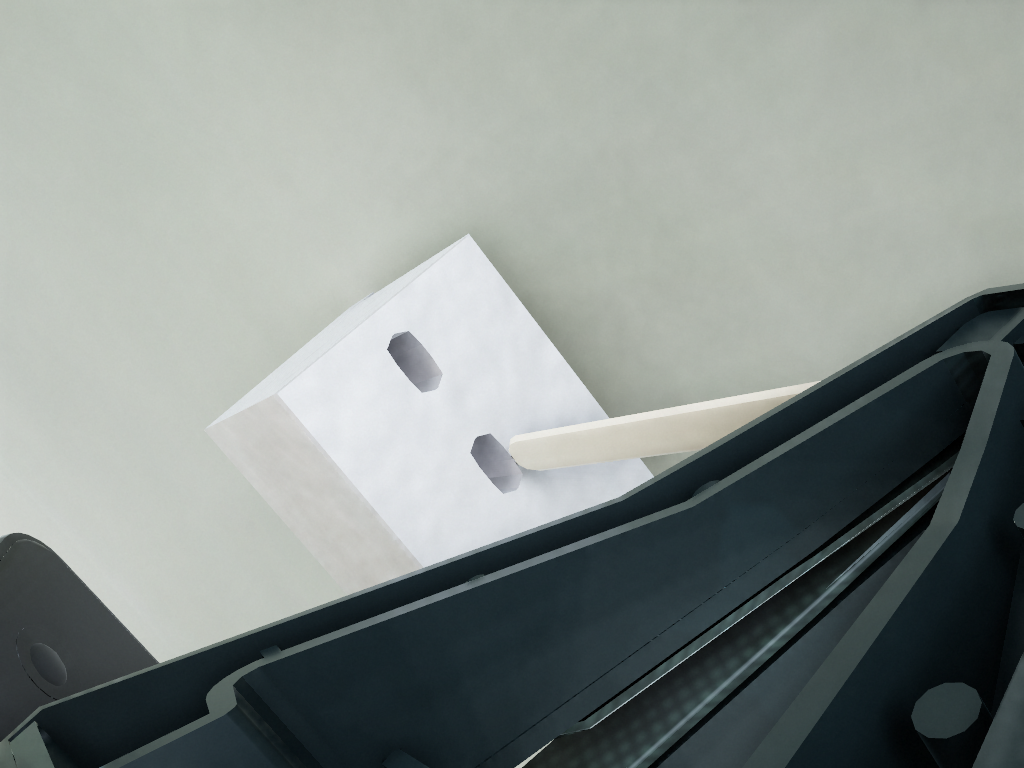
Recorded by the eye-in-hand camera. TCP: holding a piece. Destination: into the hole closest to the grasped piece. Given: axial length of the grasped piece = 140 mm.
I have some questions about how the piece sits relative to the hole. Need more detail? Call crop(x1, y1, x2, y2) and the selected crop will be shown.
crop(400, 300, 690, 590)
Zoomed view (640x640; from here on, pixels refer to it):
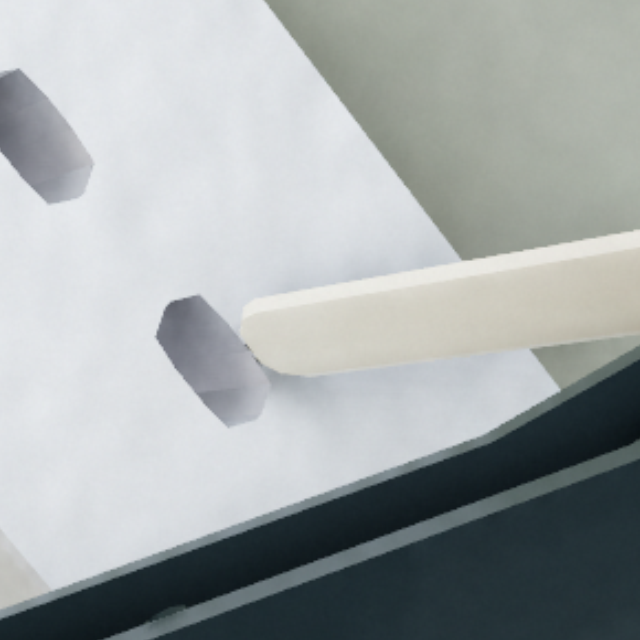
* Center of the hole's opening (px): (214, 360)
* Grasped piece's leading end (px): (252, 342)
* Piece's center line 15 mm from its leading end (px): (420, 316)
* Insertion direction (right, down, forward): [-0.45, 0.13, 0.88]
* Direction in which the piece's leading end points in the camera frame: [-0.61, 0.15, 0.77]
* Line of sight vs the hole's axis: 26°
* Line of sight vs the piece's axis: 39°
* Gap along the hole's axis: 1.7 mm
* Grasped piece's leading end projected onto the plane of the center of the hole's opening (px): (239, 344)
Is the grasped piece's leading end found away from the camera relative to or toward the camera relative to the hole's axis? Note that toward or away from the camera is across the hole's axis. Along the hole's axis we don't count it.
Away
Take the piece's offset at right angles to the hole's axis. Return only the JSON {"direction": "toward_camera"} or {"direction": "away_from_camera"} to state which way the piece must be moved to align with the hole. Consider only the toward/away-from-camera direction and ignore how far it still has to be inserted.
{"direction": "toward_camera"}
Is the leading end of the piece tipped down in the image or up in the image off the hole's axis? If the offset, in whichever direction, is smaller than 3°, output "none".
none
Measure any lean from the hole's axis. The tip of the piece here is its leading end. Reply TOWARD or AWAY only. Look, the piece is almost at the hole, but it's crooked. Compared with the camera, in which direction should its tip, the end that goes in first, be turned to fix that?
AWAY
